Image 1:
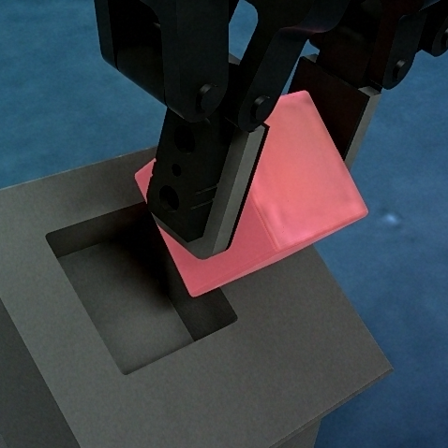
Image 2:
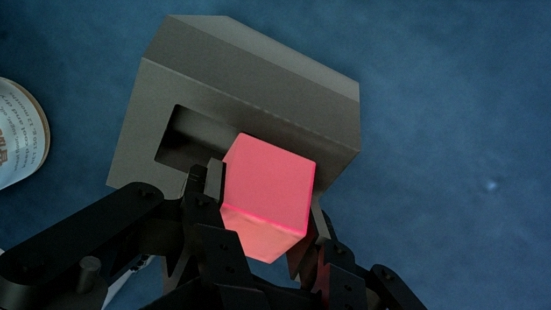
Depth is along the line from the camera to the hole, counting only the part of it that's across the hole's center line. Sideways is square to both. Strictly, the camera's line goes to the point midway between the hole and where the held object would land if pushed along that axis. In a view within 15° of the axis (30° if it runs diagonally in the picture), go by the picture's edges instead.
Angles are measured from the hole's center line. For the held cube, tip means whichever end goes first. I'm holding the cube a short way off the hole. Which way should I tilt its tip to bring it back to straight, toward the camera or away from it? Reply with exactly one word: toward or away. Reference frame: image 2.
away

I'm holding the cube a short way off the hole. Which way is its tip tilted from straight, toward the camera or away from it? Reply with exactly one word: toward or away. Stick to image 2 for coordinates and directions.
toward

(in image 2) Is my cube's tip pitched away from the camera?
No.

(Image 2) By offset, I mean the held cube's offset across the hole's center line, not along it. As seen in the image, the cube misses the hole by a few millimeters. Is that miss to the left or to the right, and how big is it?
To the right, 27.3 mm
